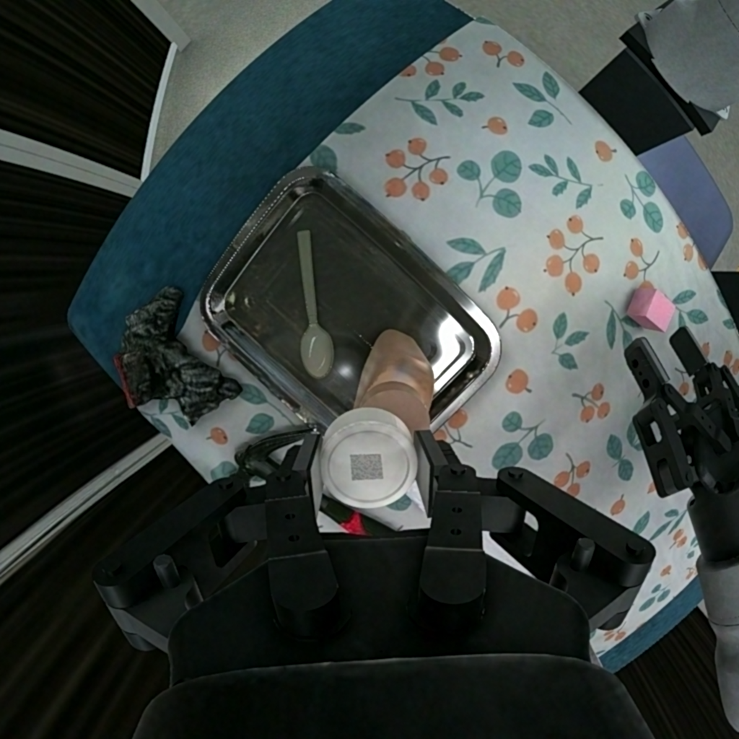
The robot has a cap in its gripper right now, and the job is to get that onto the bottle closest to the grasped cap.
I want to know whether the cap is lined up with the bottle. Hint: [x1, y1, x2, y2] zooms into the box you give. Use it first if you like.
[280, 350, 460, 530]
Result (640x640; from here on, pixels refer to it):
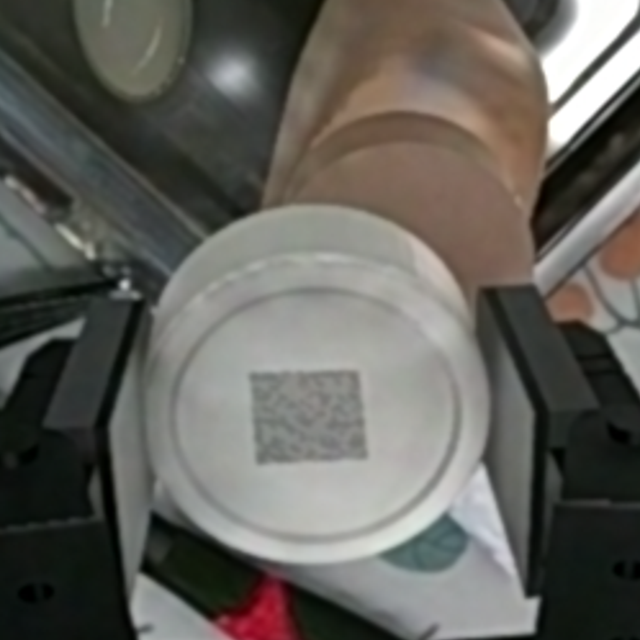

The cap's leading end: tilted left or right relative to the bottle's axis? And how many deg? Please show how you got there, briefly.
Leading end at [311, 357]
10 mm back along its center line: [313, 392]
If it were straight, that would be at [308, 392]
The difference has a component of 5.2 px right
At about 8.34 px/mm, that's 5.2 / 8.34 = 0.6 mm
Its tail end leans asin(0.6 / 10) = 3° that way, so its leading end points left
=> 3° left

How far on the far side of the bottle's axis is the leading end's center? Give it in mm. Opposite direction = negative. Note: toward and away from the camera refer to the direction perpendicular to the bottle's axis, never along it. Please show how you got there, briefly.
Leading end at [311, 357], bottle at [404, 269]
Gap along the axis ≈ 18.9 mm
Pushed straight on, it lands at [316, 301]
Its miss has a component of 32.3 px to the far side
Scale that way ≈ 6.62 px/mm
Offset = 32.3 / 6.62 = 4.9 mm
=> 4.9
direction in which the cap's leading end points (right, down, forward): [-0.03, -0.21, 0.98]
